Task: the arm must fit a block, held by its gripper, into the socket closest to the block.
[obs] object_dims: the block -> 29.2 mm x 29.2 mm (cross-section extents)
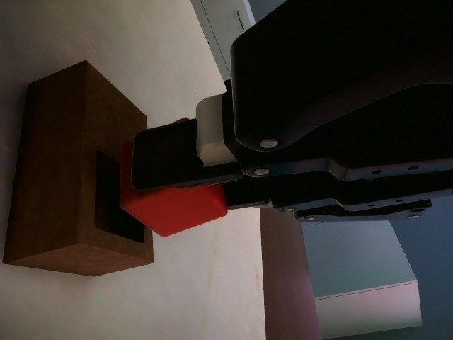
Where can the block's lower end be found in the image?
[141, 192]

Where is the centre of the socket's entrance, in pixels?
[121, 198]

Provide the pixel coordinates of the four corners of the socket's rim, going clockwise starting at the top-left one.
[96, 148], [141, 177], [144, 243], [94, 227]

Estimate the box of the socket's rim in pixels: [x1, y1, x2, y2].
[94, 148, 144, 243]

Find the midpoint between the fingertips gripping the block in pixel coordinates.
[161, 177]

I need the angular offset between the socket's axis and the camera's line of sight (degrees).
58°

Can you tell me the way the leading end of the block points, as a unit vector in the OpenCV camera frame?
[-0.91, 0.35, 0.20]

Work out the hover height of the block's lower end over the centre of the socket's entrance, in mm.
6.9 mm

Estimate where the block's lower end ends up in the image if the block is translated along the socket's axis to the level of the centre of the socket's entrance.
[126, 196]

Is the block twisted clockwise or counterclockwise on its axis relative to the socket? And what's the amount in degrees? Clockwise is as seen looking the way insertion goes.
clockwise, 11°

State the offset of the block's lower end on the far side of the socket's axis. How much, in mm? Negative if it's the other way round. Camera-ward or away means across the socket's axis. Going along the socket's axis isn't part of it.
+3.6

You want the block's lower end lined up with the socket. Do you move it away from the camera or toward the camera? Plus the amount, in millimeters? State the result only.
toward, 3.6 mm

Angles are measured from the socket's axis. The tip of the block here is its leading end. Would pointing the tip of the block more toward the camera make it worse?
Yes

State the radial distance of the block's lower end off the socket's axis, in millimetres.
3.6 mm
